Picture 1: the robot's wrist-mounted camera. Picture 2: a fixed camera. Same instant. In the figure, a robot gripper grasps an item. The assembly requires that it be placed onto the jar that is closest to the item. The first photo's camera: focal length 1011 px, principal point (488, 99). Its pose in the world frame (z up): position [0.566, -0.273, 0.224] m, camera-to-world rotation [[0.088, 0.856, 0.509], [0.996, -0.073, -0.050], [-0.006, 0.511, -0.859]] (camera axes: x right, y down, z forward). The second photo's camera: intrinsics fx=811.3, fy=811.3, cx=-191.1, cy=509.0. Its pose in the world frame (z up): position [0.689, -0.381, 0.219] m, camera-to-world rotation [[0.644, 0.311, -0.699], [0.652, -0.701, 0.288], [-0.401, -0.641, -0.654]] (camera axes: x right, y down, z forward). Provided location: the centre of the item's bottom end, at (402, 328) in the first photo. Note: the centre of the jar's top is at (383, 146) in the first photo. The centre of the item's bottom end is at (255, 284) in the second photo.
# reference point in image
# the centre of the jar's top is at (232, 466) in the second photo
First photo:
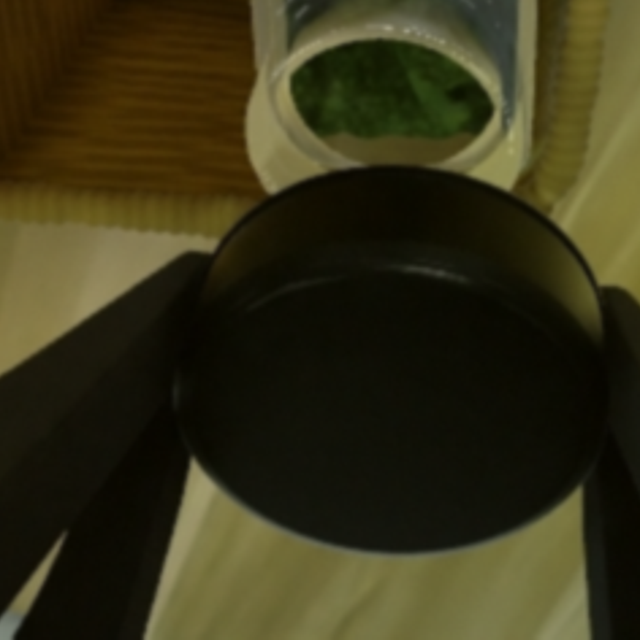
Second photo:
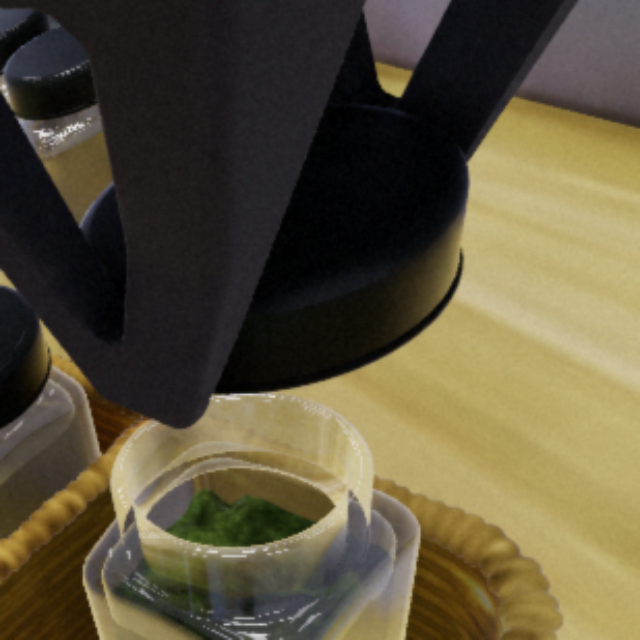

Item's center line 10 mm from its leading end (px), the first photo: (394, 399)
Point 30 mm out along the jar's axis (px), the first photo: (357, 297)
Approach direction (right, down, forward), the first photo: [0.01, -0.51, 0.86]
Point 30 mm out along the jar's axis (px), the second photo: (219, 318)
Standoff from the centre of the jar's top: 32.5 mm
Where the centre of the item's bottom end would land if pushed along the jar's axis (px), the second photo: (263, 450)
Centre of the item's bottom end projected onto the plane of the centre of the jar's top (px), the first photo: (421, 160)
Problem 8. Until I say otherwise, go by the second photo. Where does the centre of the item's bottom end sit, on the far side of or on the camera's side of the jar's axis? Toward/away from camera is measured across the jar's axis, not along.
Far side
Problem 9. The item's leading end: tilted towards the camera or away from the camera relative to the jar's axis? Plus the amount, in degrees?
0°
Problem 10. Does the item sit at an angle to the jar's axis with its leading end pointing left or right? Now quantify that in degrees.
0°
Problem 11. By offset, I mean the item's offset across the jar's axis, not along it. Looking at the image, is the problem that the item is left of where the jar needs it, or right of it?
It's right of it.
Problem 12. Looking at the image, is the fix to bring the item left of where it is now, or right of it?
The fix is to bring it left.
